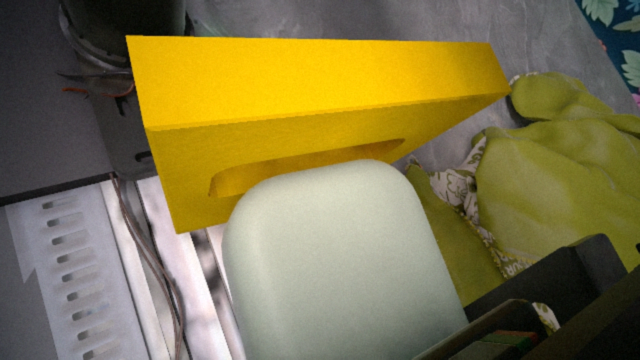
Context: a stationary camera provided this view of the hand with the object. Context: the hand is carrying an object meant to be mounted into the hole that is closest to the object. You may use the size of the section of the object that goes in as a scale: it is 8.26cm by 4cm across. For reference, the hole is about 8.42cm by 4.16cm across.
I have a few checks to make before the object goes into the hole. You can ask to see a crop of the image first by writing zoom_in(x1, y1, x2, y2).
zoom_in(110, 10, 460, 360)
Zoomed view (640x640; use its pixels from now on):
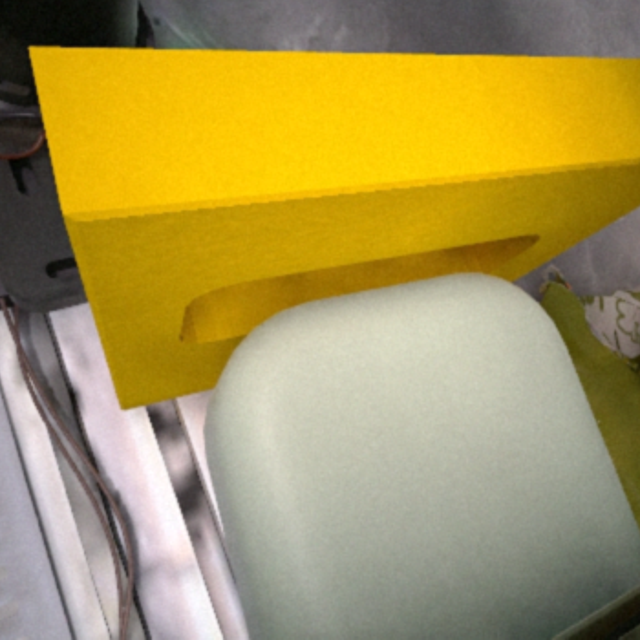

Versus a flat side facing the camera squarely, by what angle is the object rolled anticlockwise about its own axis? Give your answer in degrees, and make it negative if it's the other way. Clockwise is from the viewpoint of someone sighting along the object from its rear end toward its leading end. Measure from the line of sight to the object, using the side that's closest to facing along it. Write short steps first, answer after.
Across its leading end, its midline runs from (260, 325) to (451, 286)
Square to the camera, that would run from (262, 336) to (464, 272)
So it's rolled about 25° clockwise
Final answer: -25

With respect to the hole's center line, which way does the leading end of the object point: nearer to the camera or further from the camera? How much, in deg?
1 degree further

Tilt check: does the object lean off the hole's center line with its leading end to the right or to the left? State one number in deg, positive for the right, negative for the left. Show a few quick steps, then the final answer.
Leading end at (363, 304)
50 mm back along its center line: (430, 511)
If it were straight, that would be at (427, 511)
The difference has a component of 2.2 px to the right
At about 4.46 px/mm, that's 2.2 / 4.46 = 0.5 mm
Its rear end leans asin(0.5 / 50) = 1° that way, so its leading end points to the left
Final answer: -1

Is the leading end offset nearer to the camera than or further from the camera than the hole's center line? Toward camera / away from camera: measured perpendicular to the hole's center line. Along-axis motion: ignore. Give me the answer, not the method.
further

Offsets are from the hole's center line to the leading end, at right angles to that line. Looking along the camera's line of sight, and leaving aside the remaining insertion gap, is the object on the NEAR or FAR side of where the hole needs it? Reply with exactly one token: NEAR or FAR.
FAR

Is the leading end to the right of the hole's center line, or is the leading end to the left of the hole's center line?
left

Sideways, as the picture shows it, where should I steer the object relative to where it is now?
Further right

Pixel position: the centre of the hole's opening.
(367, 289)

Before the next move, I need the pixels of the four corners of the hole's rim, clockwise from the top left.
(188, 290), (556, 229), (467, 288), (177, 349)

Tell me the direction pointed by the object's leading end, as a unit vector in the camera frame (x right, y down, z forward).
[-0.30, -0.93, 0.21]

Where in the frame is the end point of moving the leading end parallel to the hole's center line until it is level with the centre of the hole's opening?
(361, 295)
